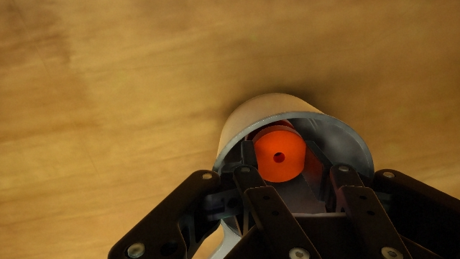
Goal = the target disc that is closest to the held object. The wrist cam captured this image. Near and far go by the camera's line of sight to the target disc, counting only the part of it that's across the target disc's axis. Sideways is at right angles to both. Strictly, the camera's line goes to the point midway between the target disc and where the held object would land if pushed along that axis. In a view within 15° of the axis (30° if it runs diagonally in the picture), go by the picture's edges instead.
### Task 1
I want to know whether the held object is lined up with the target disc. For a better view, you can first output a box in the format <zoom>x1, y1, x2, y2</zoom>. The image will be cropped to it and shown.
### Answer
<zoom>230, 90, 350, 210</zoom>
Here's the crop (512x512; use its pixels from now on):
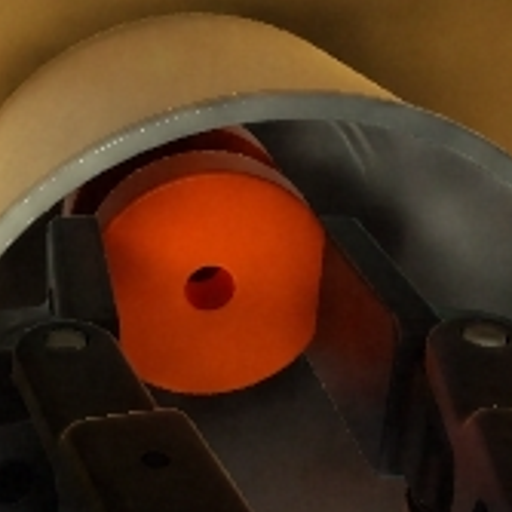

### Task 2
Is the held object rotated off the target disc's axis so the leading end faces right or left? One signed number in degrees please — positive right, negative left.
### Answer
+1

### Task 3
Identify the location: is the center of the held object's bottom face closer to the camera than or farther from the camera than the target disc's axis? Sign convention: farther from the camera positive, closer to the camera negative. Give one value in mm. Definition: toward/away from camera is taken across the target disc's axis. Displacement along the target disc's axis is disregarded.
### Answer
+2.0

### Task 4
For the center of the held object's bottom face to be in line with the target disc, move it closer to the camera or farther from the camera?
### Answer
closer

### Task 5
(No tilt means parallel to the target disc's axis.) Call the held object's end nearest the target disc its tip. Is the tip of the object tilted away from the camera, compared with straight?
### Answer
Yes

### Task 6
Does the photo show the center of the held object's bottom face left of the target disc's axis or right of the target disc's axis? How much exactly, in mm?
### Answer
right, 0.9 mm

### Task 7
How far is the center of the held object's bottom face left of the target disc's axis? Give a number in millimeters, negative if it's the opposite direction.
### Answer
-0.9

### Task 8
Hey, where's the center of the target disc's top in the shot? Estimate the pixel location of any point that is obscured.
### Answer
[182, 235]

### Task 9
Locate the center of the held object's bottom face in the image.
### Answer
[198, 259]

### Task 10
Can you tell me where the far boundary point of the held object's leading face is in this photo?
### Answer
[238, 355]

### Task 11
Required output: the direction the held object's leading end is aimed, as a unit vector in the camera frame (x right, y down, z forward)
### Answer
[0.00, -0.35, 0.94]

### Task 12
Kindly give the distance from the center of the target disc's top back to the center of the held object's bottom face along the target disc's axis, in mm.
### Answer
5.5 mm

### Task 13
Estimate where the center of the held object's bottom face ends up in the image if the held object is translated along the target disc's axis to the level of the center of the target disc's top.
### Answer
[192, 243]
